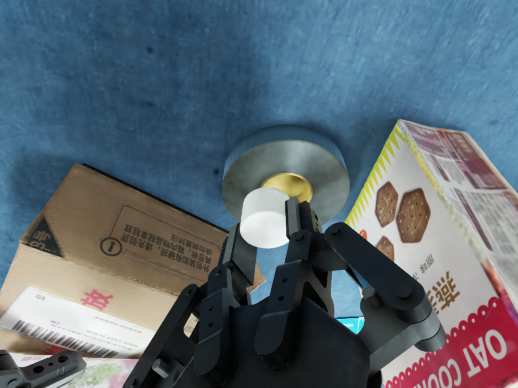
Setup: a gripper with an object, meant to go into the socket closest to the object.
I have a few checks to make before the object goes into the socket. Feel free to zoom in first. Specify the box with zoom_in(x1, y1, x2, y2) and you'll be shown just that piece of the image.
zoom_in(180, 120, 360, 300)
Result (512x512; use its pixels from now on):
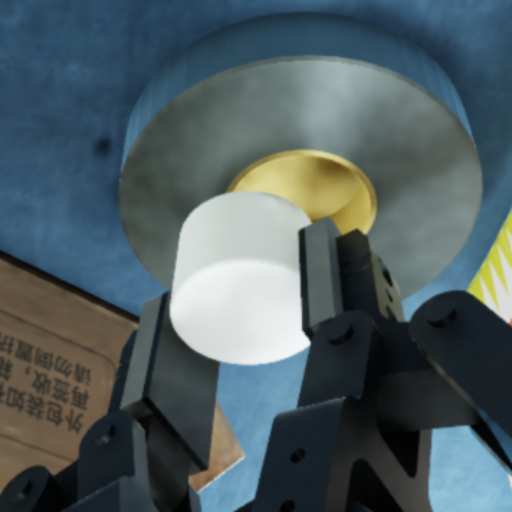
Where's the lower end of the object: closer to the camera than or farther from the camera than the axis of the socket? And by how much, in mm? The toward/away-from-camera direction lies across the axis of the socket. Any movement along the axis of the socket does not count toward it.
4 mm closer
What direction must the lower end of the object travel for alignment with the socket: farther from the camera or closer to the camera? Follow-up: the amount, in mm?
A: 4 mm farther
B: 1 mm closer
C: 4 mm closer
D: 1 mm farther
A
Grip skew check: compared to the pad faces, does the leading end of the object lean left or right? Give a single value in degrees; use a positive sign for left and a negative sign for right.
-3
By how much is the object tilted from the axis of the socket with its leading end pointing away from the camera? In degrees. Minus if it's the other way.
-1
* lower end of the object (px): (247, 239)
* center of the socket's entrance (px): (299, 210)
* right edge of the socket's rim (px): (370, 206)
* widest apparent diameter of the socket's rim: 142 px
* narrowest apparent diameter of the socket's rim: 104 px
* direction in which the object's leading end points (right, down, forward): [0.00, -0.68, 0.74]
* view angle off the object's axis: 44 degrees
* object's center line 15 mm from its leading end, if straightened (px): (248, 287)
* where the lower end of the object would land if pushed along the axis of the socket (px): (246, 199)
